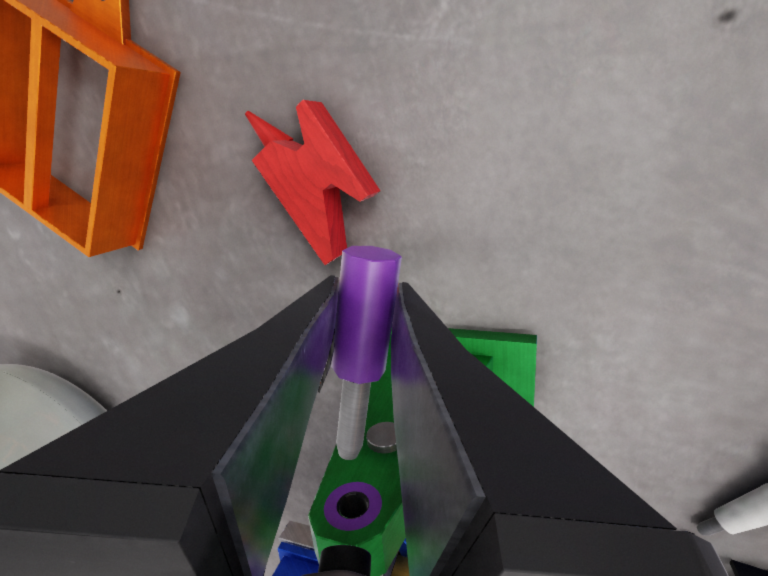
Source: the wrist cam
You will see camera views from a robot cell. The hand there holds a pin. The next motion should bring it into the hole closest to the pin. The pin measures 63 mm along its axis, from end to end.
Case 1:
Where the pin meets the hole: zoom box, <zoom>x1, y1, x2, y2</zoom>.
<zoom>250, 360, 430, 540</zoom>
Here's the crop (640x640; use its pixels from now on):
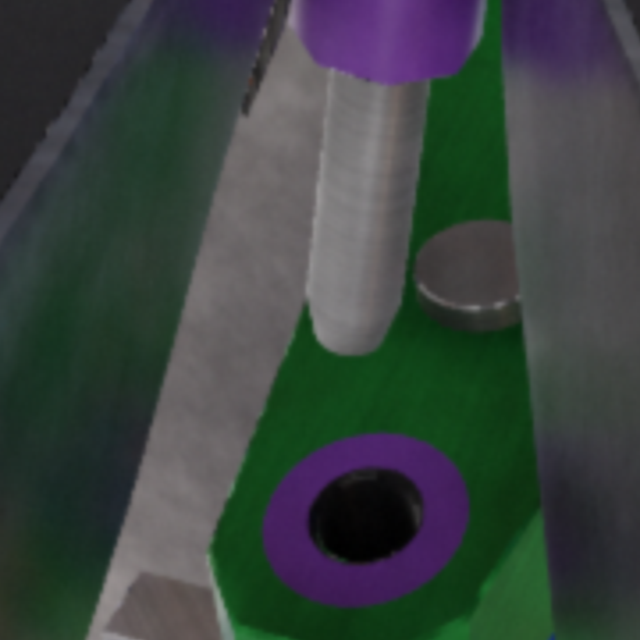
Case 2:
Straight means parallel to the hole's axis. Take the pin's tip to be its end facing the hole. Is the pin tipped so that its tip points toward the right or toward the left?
Its tip points toward the left.
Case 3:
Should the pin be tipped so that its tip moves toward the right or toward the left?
Its tip should move toward the right.
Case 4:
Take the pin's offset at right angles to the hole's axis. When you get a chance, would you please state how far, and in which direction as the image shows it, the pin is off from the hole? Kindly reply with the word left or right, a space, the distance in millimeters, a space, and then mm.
right 0.9 mm
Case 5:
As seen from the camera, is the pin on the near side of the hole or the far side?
far
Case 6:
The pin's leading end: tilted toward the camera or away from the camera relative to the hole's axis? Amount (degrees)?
away, 3°
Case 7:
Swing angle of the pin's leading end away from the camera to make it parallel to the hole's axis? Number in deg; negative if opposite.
-3
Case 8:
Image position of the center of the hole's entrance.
[366, 515]
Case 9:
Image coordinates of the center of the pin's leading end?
[349, 333]
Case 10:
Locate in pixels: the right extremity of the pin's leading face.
[388, 331]
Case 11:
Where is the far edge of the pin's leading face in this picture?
[345, 305]
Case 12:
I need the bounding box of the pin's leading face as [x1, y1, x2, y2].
[310, 305, 388, 361]
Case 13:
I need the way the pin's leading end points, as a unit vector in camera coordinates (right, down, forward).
[-0.13, 0.94, 0.32]
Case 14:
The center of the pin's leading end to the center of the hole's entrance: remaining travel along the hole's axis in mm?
17.0 mm
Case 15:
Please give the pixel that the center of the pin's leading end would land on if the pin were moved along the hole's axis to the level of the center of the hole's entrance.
[373, 489]
